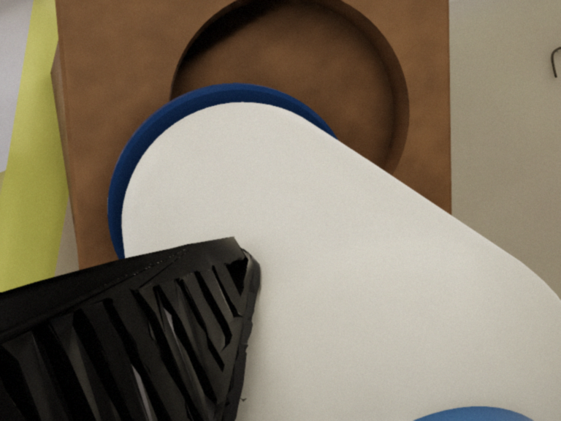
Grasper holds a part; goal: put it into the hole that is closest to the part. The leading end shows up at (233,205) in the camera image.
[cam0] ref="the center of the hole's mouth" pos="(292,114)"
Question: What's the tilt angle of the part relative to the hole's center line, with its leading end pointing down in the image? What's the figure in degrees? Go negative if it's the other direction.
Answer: -12

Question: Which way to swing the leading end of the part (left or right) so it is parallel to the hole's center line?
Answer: right

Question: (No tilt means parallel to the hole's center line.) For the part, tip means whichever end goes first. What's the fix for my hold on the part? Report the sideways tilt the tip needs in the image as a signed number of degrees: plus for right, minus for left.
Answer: 7°

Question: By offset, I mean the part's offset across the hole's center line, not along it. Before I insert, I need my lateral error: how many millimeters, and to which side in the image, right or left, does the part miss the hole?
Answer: 15.8 mm, left

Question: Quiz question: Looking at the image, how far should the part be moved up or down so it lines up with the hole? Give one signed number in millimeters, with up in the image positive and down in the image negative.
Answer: +21.7 mm

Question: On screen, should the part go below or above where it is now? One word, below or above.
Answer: above
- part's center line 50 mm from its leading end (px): (291,300)
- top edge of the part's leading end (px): (237,82)
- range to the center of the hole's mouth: 16.7 cm

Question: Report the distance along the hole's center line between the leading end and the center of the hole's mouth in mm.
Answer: Can't tell exactly when looking along the axis: roughly 9 to 27 mm. A look from the side would help.
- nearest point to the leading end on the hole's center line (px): (299,113)
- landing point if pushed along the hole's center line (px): (230,200)
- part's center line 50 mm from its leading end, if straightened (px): (255,241)
